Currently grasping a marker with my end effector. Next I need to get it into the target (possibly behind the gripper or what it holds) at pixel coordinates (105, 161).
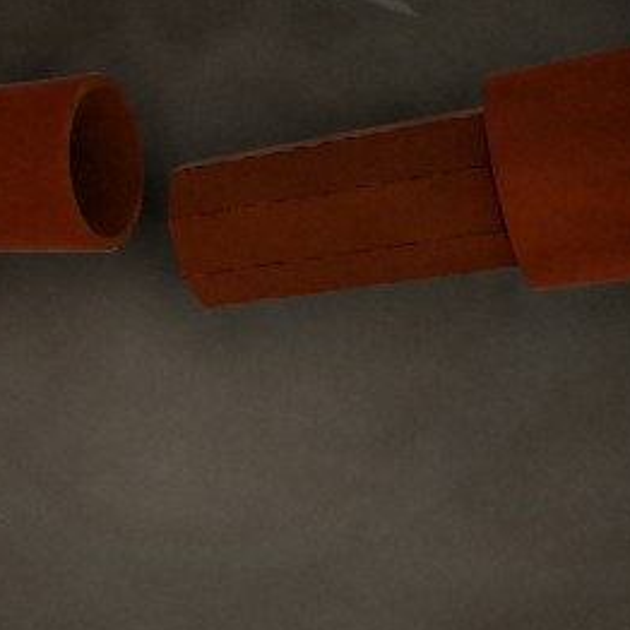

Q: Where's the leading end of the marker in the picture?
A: (196, 233)
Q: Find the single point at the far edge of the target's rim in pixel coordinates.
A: (139, 162)
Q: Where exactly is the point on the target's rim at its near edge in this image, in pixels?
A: (68, 161)
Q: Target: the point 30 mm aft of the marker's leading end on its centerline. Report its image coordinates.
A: (552, 175)
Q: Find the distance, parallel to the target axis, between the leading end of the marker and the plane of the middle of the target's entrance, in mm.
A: 10.5 mm
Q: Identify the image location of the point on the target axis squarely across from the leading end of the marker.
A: (207, 155)
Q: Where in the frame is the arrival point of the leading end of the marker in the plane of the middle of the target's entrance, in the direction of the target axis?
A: (93, 236)
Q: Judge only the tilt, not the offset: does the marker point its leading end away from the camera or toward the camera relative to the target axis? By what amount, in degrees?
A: toward, 3.8 degrees
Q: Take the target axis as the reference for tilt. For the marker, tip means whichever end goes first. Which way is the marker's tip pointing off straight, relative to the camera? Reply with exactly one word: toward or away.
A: toward
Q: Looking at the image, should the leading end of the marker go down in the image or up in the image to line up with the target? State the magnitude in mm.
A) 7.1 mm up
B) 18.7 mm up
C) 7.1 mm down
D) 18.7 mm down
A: A
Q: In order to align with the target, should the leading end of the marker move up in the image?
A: yes
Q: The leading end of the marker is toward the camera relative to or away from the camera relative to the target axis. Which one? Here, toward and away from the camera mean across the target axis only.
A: toward
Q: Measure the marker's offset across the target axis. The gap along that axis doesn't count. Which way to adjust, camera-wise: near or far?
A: Far.
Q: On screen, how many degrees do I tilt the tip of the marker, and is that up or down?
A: 7.4°, up
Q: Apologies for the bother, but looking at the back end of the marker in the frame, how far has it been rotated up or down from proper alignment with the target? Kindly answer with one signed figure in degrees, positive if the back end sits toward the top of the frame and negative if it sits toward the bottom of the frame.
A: +7.4°
